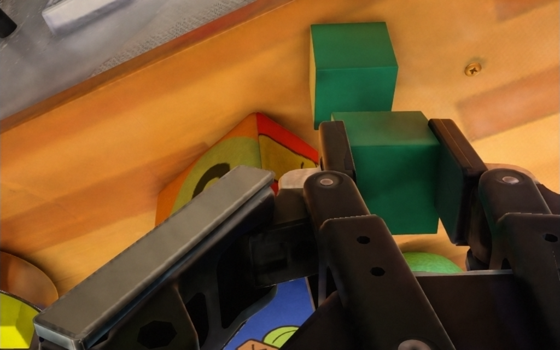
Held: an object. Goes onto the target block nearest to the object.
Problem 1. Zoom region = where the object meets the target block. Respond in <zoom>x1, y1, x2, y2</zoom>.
<zoom>210, 20, 500, 310</zoom>
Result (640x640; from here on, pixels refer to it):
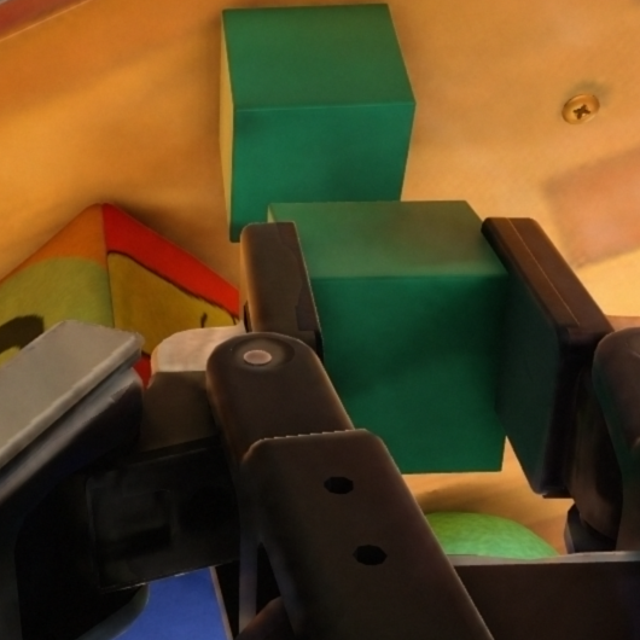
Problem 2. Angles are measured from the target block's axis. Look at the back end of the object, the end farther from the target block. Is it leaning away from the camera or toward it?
Toward it
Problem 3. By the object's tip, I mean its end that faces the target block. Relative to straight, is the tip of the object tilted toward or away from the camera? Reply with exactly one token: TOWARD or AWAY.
AWAY
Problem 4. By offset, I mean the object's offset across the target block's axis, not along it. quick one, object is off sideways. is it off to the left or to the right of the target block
to the right
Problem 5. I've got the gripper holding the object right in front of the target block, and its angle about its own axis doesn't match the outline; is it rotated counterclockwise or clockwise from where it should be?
It's rotated 2° clockwise from where it should be.
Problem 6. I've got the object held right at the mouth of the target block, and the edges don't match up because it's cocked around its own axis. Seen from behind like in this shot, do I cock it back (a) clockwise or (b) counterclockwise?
b
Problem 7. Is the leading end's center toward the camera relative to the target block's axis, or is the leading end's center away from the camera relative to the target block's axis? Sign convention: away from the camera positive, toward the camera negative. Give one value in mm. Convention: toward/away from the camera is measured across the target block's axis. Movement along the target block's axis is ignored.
0
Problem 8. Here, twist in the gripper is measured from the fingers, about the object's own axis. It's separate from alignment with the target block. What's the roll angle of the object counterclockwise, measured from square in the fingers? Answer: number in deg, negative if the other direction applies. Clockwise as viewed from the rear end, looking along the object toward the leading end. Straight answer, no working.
-1
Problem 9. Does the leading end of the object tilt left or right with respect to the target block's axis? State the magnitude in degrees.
Left, 5 deg
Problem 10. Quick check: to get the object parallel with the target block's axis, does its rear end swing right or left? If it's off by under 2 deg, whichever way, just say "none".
Left
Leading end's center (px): (361, 292)
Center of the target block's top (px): (318, 177)
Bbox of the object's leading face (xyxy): [262, 198, 467, 380]
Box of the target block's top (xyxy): [228, 101, 418, 245]
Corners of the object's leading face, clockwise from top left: (267, 202), (467, 198), (448, 376), (262, 380)
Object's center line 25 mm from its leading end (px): (395, 366)
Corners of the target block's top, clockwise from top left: (232, 108), (418, 101), (396, 239), (228, 245)
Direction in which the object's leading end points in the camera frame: [-0.03, -0.43, 0.90]
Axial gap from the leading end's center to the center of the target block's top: 28 mm
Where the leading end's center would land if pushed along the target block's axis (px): (337, 172)
